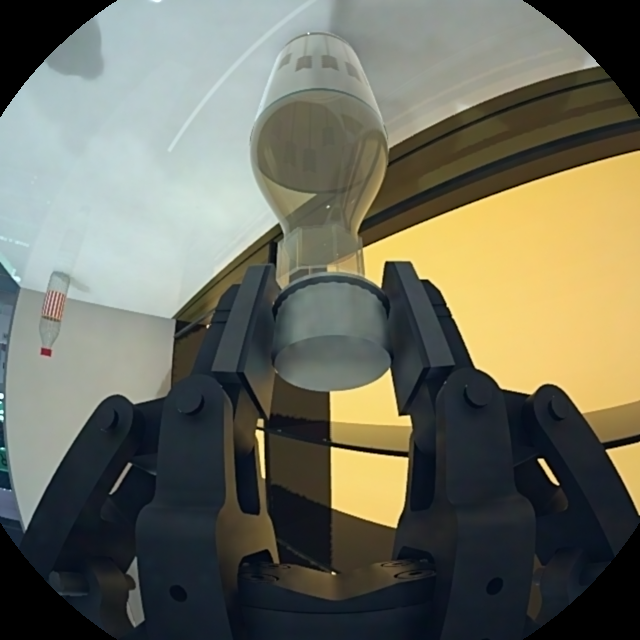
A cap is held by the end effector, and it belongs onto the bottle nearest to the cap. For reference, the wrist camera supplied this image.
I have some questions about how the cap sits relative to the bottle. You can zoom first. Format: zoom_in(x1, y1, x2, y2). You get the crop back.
zoom_in(230, 220, 440, 430)
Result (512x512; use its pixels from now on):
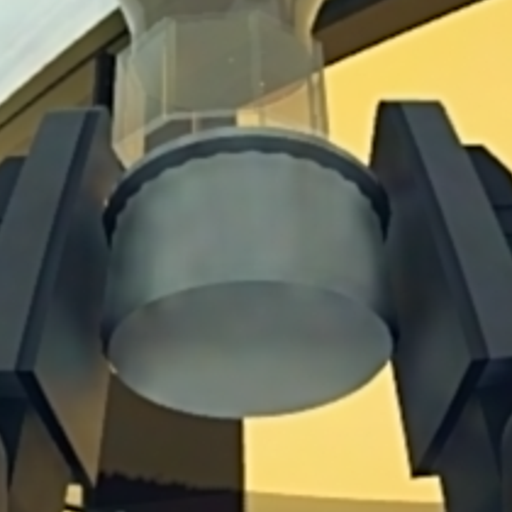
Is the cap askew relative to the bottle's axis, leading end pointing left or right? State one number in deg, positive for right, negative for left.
0
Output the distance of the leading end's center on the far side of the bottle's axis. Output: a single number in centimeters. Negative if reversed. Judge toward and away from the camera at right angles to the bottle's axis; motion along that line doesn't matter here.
-0.02
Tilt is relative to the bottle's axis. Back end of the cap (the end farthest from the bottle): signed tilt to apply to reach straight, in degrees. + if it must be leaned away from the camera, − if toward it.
24°
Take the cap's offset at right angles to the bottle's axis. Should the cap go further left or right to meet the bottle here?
left
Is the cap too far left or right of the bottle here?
right
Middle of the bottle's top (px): (223, 157)
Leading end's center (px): (247, 236)
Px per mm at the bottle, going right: 8.4
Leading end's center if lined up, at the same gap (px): (225, 237)
